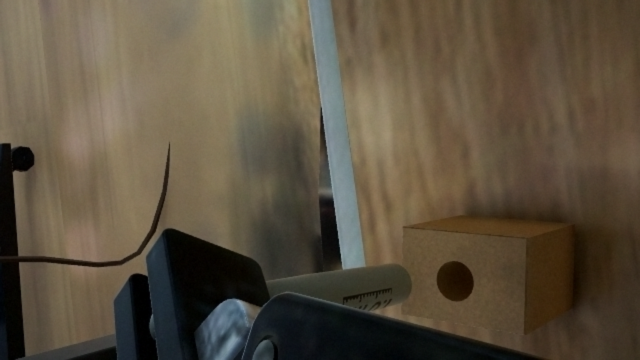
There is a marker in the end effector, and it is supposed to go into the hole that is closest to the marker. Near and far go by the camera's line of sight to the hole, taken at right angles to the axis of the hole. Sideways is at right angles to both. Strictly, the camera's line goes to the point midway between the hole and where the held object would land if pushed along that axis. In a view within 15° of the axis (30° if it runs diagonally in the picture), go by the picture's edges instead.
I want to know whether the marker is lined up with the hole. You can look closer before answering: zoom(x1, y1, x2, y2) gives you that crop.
zoom(300, 140, 520, 360)
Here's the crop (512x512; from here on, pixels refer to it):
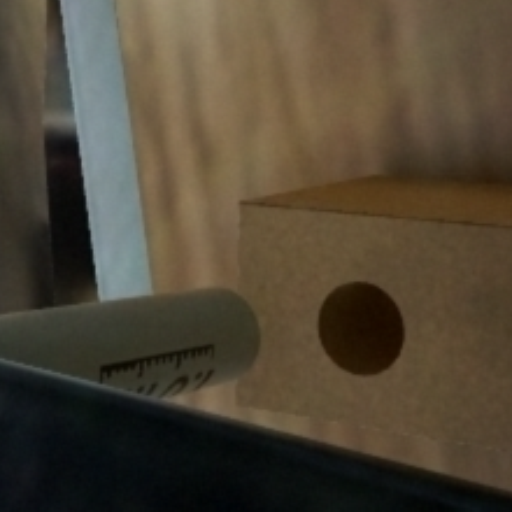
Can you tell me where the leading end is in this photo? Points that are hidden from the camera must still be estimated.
(217,335)
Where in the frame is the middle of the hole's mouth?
(360,328)
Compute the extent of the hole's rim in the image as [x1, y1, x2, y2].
[317, 281, 404, 376]
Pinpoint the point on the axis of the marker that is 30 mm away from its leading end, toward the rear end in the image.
(83,359)
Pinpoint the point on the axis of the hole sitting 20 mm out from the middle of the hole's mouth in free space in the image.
(286,354)
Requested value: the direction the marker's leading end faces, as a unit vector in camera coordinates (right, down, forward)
[0.53, 0.03, 0.85]
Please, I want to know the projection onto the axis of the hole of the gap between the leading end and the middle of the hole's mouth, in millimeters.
29.8 mm
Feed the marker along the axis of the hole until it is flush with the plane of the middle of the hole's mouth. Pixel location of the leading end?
(334,298)
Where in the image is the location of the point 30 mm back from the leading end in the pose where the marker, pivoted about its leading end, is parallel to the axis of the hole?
(67,381)
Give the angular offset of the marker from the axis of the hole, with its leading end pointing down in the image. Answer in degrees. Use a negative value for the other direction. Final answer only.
3
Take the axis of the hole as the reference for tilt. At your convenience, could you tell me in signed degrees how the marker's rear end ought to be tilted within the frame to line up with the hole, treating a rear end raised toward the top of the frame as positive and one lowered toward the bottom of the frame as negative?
-3°
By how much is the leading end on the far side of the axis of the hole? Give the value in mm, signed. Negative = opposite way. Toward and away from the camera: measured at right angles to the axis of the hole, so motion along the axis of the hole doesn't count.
2.1
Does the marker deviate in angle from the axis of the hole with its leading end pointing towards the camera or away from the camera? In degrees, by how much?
away, 5°
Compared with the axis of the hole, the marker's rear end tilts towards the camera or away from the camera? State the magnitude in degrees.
towards, 5°
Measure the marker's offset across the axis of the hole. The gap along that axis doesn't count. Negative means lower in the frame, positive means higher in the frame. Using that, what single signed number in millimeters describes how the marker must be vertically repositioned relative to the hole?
-4.6 mm
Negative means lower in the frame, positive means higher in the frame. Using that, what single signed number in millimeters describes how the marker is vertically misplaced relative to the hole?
+4.6 mm
